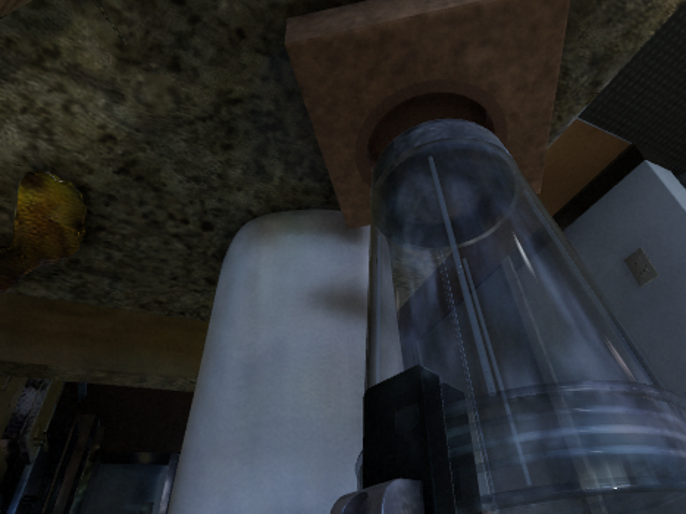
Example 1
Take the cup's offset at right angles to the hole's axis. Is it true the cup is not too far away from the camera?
Yes
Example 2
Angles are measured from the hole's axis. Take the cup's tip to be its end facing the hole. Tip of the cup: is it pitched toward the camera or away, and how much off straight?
Away, 3°
